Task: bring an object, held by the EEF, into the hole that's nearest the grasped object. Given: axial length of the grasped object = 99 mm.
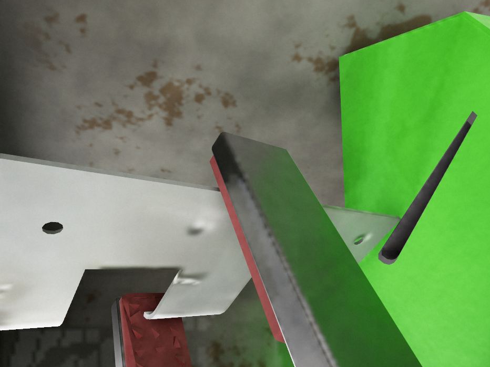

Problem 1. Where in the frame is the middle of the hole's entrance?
(421, 206)
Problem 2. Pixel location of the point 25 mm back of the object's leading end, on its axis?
(292, 269)
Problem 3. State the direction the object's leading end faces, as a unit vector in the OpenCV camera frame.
[0.79, 0.16, 0.59]
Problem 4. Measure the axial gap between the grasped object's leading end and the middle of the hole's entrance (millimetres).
11.4
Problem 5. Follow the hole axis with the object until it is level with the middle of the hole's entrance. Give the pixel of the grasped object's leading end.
(380, 270)
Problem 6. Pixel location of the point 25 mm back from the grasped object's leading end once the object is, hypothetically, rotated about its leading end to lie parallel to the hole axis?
(276, 268)
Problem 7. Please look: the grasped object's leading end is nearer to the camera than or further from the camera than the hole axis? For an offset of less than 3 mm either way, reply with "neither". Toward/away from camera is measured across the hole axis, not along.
further
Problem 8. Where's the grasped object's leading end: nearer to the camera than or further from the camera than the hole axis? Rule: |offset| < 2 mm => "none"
further
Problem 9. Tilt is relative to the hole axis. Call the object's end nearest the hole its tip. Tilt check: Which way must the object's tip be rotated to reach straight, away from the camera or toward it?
The tip must be rotated 25° toward the camera.
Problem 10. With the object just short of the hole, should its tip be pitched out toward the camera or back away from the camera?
Out toward the camera
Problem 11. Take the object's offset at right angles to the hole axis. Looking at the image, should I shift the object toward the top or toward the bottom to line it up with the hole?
Shift it toward the top of the image.
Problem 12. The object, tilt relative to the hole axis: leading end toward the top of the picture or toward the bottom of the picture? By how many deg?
2 deg down
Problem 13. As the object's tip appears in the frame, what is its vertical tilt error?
Tip tilted down
